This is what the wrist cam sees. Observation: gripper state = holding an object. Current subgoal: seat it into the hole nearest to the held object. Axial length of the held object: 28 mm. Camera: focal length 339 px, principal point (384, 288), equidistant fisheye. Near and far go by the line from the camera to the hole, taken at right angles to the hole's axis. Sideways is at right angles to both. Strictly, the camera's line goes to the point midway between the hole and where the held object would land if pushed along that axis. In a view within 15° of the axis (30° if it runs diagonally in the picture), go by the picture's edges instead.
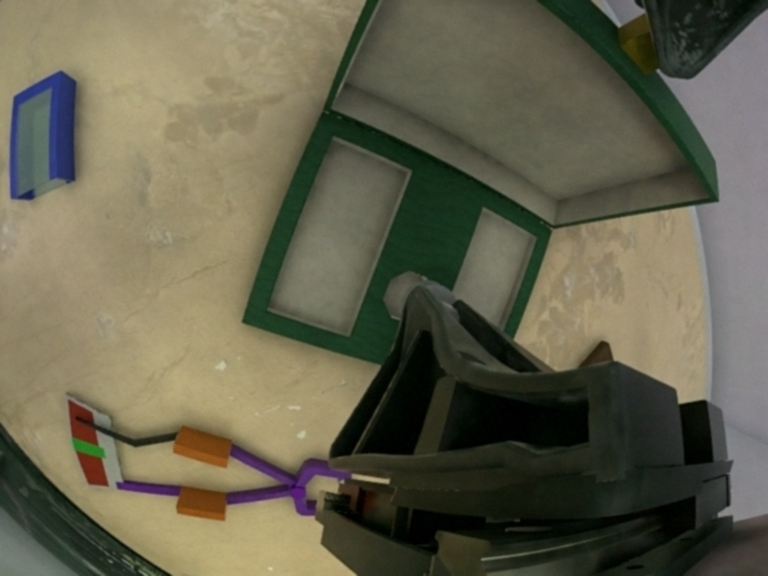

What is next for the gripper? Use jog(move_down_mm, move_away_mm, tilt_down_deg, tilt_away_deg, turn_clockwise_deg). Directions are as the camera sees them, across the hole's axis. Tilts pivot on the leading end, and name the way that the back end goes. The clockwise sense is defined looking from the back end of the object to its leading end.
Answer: jog(0.0, 3.9, -5, 2, 0)
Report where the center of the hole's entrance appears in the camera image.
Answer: (409, 297)
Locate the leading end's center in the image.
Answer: (424, 305)
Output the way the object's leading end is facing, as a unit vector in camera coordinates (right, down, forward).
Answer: [-0.20, -0.22, 0.96]
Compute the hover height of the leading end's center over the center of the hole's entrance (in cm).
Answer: 3.1 cm
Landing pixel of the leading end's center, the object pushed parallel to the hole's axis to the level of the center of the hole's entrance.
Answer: (404, 294)
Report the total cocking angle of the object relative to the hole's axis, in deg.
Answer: 5°
